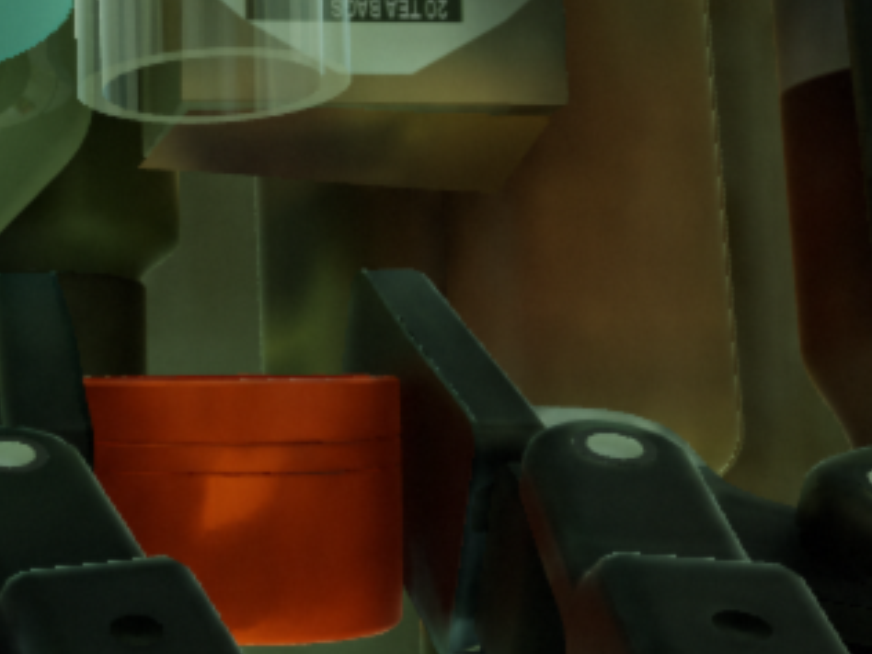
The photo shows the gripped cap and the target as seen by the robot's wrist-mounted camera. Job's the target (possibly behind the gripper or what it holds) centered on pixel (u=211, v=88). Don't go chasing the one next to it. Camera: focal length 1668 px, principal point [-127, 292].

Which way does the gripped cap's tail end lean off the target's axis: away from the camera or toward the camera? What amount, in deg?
7° away
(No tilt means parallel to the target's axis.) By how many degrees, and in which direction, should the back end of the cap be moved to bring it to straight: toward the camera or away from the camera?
7°, toward the camera
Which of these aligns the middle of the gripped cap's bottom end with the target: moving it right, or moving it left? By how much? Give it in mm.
0.3 mm left
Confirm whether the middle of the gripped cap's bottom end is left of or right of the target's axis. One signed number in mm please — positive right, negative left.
0.3
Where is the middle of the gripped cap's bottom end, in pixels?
[223, 377]
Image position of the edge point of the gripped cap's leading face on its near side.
[223, 380]
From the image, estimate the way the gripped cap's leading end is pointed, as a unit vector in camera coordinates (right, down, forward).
[-0.01, -1.00, 0.04]
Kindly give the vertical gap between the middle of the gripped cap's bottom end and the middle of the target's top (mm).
28.2
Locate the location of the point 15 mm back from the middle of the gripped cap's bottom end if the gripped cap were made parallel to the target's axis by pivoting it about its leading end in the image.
[228, 538]
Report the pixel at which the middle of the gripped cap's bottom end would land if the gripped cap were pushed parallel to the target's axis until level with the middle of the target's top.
[214, 87]
